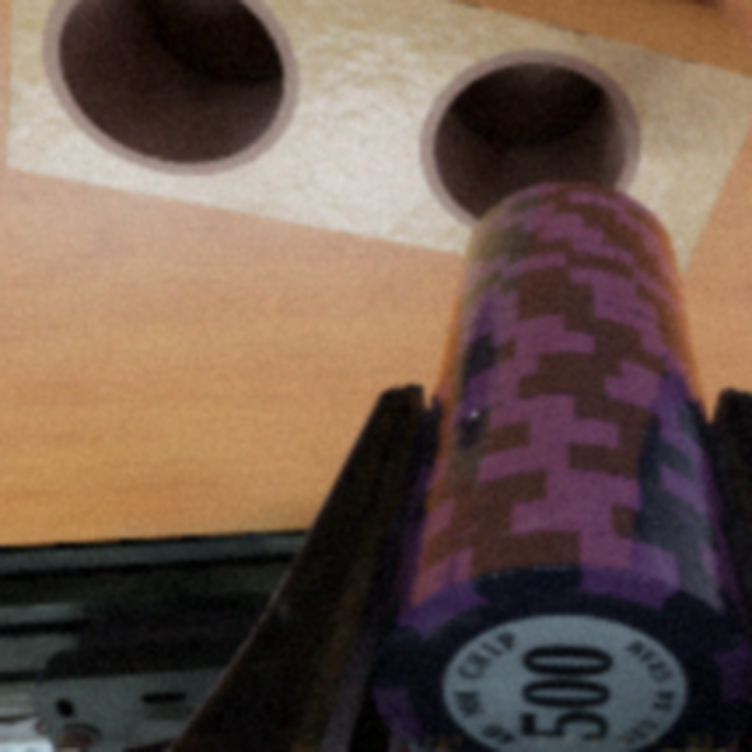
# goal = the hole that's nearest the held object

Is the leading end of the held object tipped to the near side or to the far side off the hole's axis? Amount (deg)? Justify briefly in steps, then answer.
If it were straight, the held object would be seen about 40° from end-on
It's seen about 38° from end-on
Its rear end leans 40 - 38 = 2° to the near side, so its leading end points to the far side
So: far side, 2 deg
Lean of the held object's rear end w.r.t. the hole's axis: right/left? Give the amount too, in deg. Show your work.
Leading end at (569, 273)
50 mm back along its center line: (566, 524)
If it were straight, that would be at (604, 531)
The difference has a component of 36.7 px left
At about 7.92 px/mm, that's 36.7 / 7.92 = 4.6 mm
Its rear end leans asin(4.6 / 50) = 5° that way, so its leading end points right
So: left, 5 deg
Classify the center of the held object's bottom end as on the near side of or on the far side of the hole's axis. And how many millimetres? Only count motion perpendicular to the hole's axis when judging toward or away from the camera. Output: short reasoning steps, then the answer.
Leading end at (569, 273), hole at (531, 151)
Gap along the axis ≈ 36.9 mm
Pushed straight in, it lands at (555, 168)
Its miss has a component of 19.5 px to the far side
Scale that way ≈ 3.78 px/mm
Offset = 19.5 / 3.78 = 5.2 mm
So: far side, 5.2 mm
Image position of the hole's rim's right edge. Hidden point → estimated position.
(627, 140)
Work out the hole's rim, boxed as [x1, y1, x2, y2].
[433, 63, 627, 231]
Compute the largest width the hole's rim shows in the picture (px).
194 px
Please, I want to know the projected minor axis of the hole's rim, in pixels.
167 px
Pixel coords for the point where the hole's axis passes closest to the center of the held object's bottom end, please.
(540, 254)
